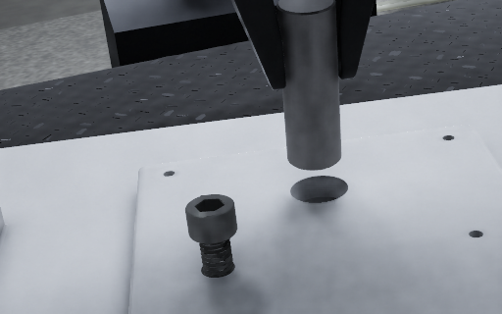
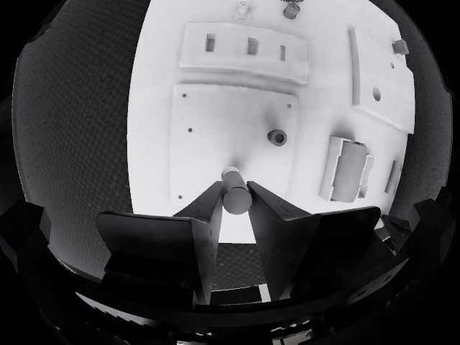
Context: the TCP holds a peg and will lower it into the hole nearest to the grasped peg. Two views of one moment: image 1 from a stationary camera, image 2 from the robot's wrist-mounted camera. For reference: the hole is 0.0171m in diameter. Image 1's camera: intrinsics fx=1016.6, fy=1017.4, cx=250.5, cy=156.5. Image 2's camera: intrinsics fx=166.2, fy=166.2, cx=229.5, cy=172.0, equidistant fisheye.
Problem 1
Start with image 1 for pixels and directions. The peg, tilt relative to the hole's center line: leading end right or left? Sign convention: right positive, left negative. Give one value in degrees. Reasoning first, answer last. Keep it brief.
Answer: Leading end at (314, 157)
30 mm back along its center line: (309, 65)
If it were straight, that would be at (305, 62)
The difference has a component of 3.2 px right
At about 3.55 px/mm, that's 3.2 / 3.55 = 0.9 mm
Its back end leans asin(0.9 / 30) = 2° that way, so its leading end points left
Answer: -2

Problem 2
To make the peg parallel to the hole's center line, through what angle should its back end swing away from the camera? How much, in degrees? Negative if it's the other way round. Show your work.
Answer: Leading end at (314, 157)
30 mm back along its center line: (309, 65)
If it were straight, that would be at (305, 62)
The difference has a component of 3.3 px closer to the camera
At about 1.24 px/mm, that's 3.3 / 1.24 = 2.7 mm
Its back end leans asin(2.7 / 30) = 5° that way, so its leading end points farther from the camera
Answer: 5

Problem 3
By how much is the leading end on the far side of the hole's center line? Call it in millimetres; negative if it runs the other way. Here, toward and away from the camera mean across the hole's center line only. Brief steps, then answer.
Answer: Image 1: leading end at (314, 157), hole at (319, 188)
Image 2: leading end at (232, 180), hole at (231, 176)
Let g be the gap along the axis, d the offset away from image 1's camera, and s the offset to the right in image 1
s ≈ -0.5 mm
In image 1 it looks 9.4 mm out along the axis: 0.89 g + 0.46 d = 9.4
In image 2 it looks 3.6 mm out along the axis: 0.3 g + 0.89 d - 0.35 s = 3.6
Solving: g = 10.4 mm, d = 0.3 mm
Answer: 0.3
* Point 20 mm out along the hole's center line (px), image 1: (313, 128)
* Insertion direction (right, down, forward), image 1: [0.11, 0.90, 0.43]
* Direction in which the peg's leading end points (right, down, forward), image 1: [0.08, 0.86, 0.51]
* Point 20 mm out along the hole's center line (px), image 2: (232, 183)
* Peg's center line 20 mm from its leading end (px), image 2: (234, 186)
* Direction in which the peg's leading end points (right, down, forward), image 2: [-0.04, -0.18, 0.98]
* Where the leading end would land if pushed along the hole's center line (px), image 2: (231, 176)
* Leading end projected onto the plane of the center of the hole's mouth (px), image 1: (317, 188)
